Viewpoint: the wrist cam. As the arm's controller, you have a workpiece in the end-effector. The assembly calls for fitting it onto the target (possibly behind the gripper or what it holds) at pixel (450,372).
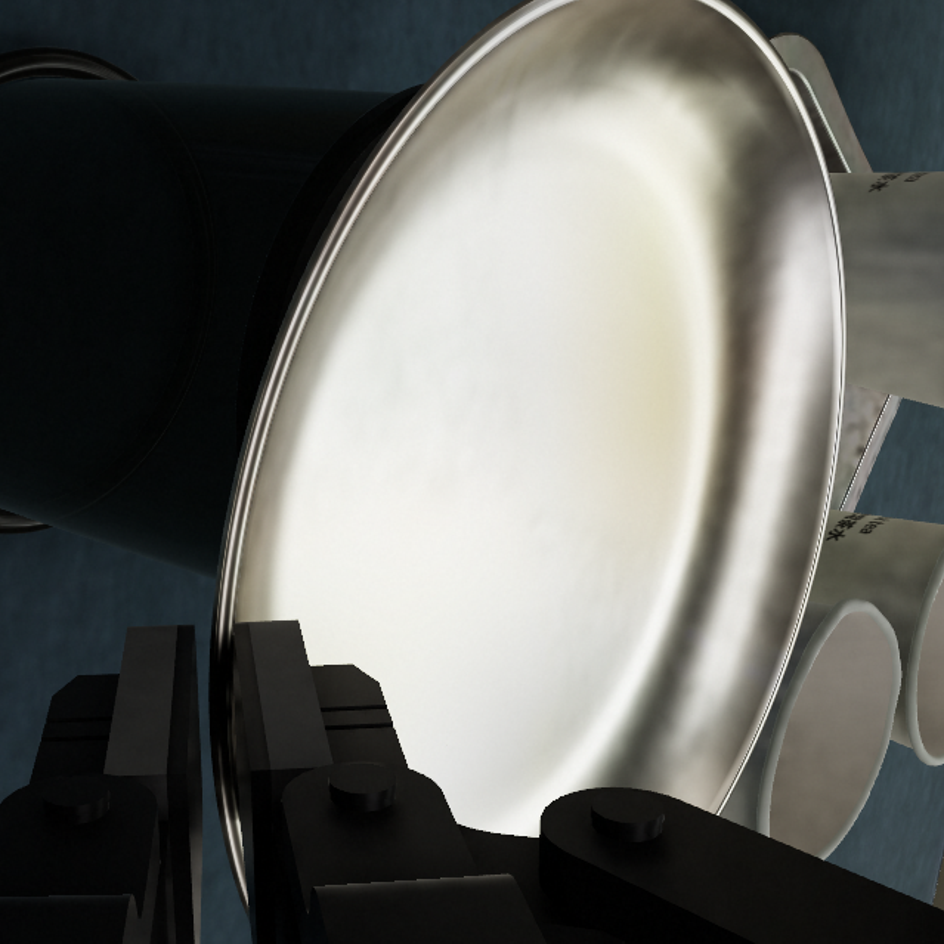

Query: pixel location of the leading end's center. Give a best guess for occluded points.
[514, 513]

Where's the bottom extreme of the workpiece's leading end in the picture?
[419, 895]

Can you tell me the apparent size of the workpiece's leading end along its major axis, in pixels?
809 px

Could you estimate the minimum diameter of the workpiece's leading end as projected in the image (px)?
443 px

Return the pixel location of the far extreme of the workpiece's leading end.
[693, 546]

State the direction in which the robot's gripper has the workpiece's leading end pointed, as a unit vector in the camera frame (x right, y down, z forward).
[-0.70, -0.21, 0.68]

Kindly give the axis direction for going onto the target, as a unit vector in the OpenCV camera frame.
[-0.71, -0.21, 0.67]

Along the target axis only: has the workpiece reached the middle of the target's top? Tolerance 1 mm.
No

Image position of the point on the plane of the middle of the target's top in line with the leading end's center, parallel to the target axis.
[384, 478]

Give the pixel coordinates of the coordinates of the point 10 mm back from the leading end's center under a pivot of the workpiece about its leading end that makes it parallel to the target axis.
[578, 531]

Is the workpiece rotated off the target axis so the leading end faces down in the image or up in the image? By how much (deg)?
0°

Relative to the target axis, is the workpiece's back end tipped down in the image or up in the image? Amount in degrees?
0°

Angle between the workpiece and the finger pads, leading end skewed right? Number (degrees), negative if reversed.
-44

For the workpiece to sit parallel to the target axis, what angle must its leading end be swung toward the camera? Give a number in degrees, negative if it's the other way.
1

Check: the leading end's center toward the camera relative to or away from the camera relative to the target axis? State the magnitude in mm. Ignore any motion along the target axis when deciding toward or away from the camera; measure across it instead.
Toward, 9.7 mm

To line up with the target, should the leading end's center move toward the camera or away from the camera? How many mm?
Away, 9.7 mm

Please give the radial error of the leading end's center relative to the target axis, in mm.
19.9 mm
